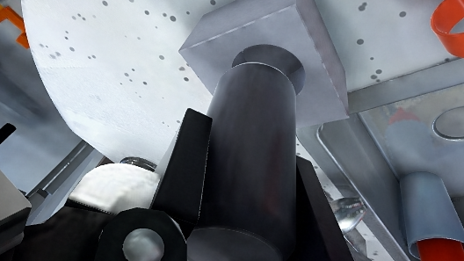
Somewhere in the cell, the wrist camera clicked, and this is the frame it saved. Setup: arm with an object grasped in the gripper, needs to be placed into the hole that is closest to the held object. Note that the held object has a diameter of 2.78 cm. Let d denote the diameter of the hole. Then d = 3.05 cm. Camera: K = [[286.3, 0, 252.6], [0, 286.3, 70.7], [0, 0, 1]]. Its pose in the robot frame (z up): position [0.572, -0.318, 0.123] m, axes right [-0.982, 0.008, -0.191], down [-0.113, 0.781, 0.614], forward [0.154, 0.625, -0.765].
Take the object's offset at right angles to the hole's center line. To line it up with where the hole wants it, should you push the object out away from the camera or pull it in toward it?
Push out

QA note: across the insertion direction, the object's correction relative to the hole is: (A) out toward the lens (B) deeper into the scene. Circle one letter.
B

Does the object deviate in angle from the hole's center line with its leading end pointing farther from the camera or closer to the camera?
farther

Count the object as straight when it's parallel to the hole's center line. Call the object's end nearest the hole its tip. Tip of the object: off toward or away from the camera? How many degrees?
Away, 4°

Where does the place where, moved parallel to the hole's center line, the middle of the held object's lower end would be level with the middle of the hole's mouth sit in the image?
[263, 65]

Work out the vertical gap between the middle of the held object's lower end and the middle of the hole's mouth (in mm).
14.5

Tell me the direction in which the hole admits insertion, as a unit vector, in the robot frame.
[0.00, 0.00, -1.00]

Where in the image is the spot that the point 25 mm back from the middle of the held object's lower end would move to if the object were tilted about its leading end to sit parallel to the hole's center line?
[241, 146]

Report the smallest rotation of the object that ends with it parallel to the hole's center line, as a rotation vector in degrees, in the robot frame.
[-4, 4, 0]

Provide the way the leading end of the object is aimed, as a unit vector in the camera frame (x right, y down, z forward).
[0.12, -0.57, 0.81]

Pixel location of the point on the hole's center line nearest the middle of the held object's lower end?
[261, 100]

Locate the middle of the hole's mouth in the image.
[267, 75]

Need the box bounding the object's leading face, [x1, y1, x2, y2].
[222, 60, 291, 114]

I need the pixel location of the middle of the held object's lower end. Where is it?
[256, 89]

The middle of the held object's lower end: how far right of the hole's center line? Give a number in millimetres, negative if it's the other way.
-2.7

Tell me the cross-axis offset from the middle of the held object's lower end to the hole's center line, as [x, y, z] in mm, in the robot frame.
[-1.8, 5.2, 0.0]

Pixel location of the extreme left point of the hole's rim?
[231, 66]
